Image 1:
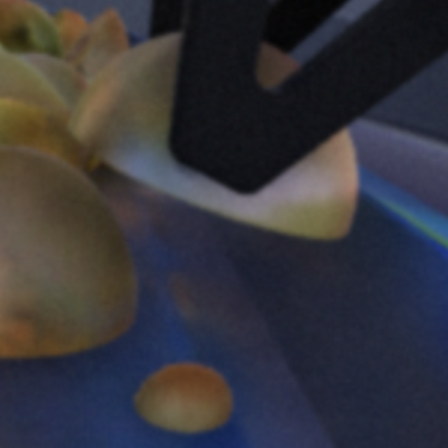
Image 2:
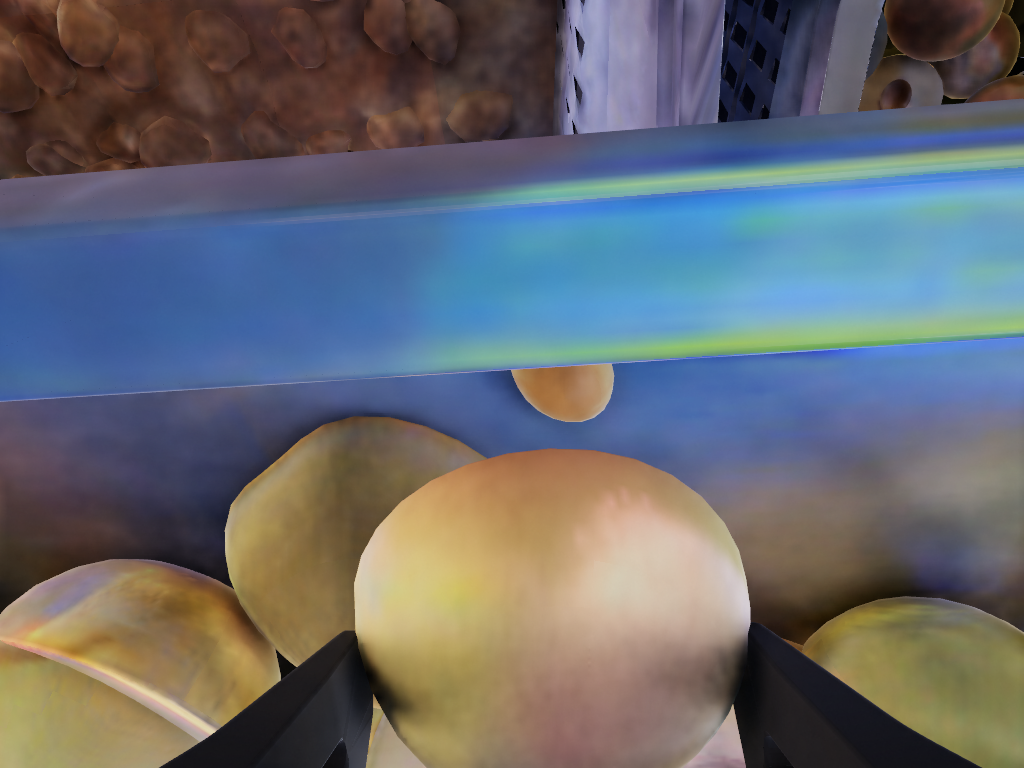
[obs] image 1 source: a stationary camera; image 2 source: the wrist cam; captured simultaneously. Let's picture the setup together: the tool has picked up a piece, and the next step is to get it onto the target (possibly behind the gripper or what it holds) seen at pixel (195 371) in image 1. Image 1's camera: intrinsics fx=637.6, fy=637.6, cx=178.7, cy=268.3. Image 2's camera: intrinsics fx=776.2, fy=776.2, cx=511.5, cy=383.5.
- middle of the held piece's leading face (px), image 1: (208, 176)
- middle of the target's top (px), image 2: (563, 394)
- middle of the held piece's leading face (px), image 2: (551, 605)
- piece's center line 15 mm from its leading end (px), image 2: (555, 694)
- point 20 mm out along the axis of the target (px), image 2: (570, 468)
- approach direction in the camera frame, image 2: [0.00, -0.58, 0.82]
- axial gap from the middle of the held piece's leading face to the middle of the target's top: 40.0 mm
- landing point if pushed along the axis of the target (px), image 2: (542, 431)
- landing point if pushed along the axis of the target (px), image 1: (155, 354)
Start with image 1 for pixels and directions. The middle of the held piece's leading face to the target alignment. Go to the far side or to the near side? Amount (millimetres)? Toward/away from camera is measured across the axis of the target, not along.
1.8 mm to the near side
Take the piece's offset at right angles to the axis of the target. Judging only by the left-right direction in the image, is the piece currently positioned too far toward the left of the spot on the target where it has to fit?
Yes
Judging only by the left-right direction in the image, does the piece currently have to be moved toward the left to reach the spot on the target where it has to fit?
No
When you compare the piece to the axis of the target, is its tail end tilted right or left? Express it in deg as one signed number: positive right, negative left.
5
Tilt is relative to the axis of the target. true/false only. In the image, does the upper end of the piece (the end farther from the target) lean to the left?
false
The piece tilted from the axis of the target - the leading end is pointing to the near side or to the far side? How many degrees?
1 degree to the near side
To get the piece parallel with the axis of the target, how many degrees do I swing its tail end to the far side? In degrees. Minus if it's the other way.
-1
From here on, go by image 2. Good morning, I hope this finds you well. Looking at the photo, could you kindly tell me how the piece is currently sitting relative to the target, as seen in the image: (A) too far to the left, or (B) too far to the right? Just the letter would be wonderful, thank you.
A
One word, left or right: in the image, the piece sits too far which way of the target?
left
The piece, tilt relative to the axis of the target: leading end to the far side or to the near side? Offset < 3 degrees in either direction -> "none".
far side
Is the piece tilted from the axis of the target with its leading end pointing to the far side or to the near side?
far side
